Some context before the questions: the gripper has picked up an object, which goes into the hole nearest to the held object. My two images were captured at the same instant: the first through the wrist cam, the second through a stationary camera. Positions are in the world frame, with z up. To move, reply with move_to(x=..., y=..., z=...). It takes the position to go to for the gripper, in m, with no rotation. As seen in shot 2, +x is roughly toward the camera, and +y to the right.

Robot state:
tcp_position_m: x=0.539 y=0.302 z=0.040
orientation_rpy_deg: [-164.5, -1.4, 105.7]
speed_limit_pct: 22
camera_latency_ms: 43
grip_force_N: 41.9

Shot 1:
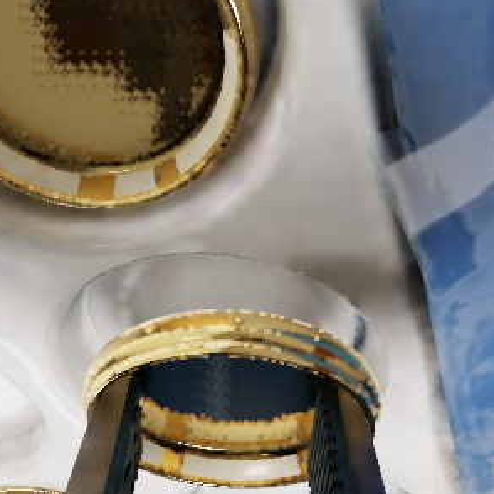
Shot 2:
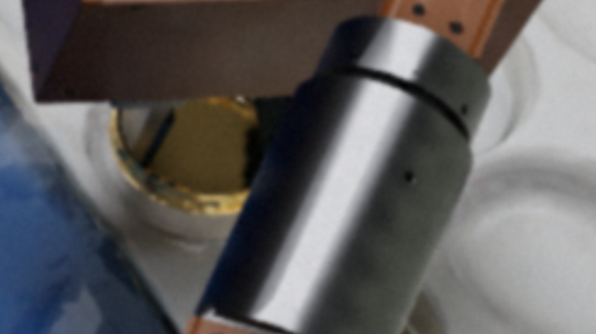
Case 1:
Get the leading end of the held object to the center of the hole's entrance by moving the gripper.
move_to(x=0.529, y=0.303, z=0.029)
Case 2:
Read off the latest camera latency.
43 ms
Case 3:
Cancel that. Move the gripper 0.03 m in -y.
move_to(x=0.539, y=0.272, z=0.040)
